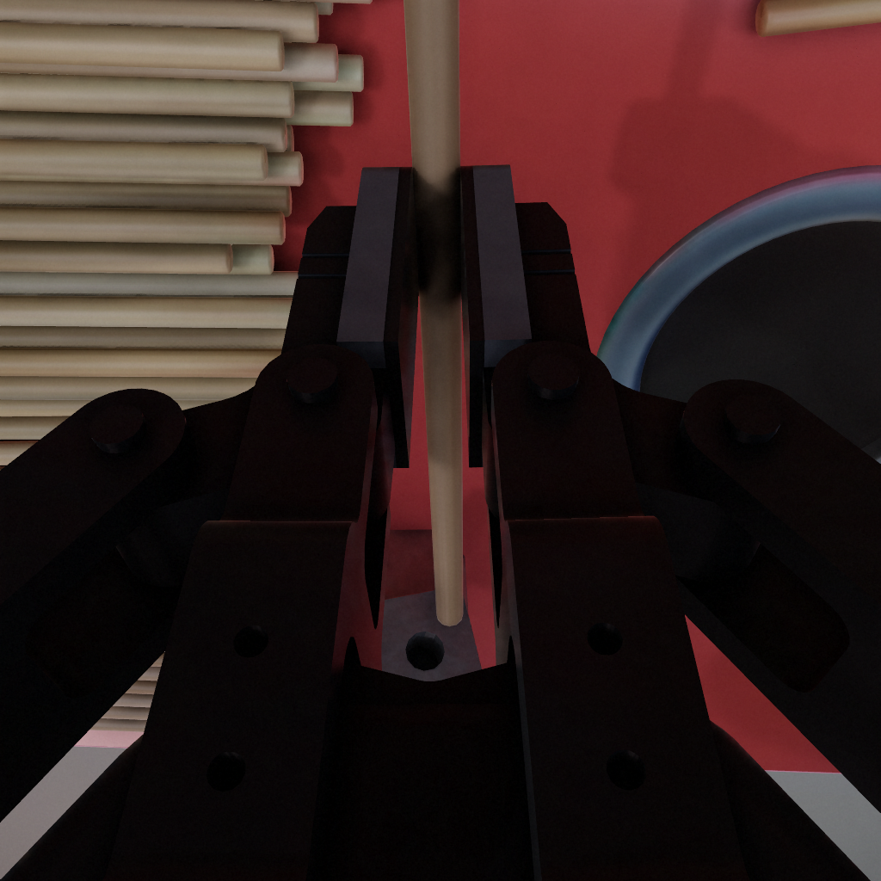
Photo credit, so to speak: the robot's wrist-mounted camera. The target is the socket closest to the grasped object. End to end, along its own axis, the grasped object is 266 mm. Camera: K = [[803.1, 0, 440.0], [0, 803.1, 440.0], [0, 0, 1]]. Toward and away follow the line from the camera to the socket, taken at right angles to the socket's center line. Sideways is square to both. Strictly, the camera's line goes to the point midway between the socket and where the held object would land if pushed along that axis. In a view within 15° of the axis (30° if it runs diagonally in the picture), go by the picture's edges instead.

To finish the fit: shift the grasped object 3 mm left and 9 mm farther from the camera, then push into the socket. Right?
No. That move goes the wrong way. Swing the grasped object's tail end 11° right and 10° closer to the camera, pivoting on its leading end. Shift the grasped object 3 mm left and 9 mm closer to the camera. Then slide it straight in.
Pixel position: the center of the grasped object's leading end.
[449, 615]
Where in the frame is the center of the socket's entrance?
[425, 650]
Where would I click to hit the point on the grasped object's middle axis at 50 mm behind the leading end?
[446, 496]
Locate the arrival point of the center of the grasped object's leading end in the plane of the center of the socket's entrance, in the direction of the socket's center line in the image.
[446, 624]
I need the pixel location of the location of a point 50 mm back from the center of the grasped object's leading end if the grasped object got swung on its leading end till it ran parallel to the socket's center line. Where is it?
[477, 546]
